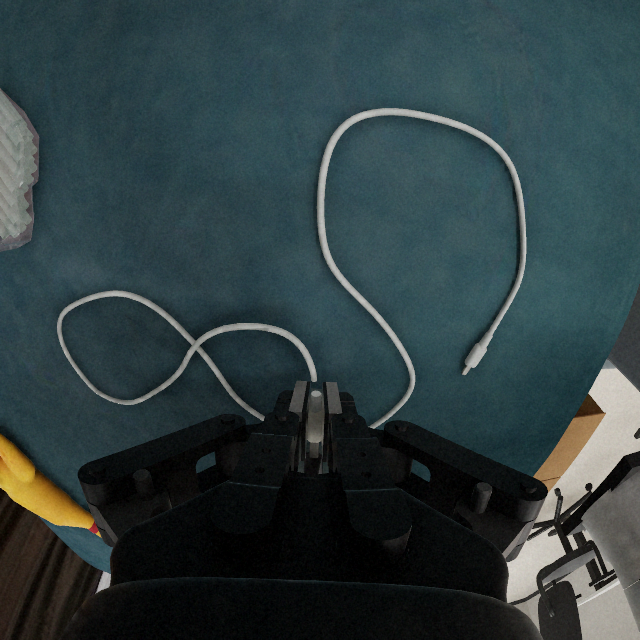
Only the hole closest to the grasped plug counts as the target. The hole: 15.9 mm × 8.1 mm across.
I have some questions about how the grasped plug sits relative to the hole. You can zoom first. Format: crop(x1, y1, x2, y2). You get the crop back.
crop(240, 380, 370, 510)
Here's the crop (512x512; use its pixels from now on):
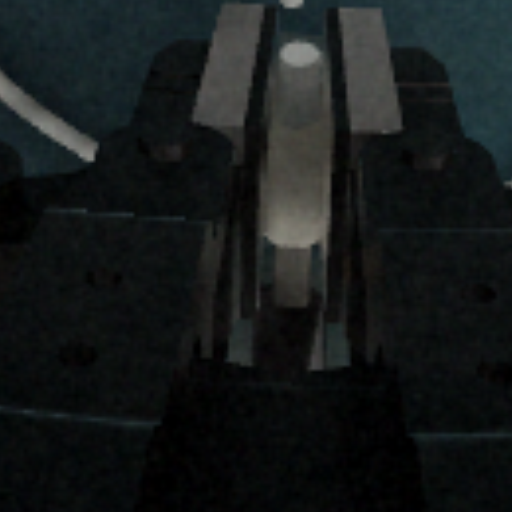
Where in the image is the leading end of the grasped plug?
(292, 268)
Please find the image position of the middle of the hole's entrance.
(288, 339)
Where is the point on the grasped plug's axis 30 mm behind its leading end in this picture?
(298, 99)
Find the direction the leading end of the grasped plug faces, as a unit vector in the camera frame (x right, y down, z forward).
[-0.03, 0.88, 0.48]
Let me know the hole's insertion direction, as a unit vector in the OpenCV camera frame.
[-0.11, 0.88, 0.47]
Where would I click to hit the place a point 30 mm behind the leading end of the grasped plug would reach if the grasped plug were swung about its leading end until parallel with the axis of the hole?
(317, 98)
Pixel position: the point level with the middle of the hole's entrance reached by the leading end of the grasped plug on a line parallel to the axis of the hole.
(290, 280)
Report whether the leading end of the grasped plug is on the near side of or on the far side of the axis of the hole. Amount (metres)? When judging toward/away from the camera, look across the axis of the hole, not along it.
far side, 0.0095 m
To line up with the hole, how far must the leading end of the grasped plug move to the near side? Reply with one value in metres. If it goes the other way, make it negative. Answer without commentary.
0.0095
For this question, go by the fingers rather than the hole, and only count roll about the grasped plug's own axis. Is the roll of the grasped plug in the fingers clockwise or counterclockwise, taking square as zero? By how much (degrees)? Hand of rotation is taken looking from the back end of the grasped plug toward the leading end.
clockwise, 0.3 degrees
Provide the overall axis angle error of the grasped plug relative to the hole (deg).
4.1 degrees
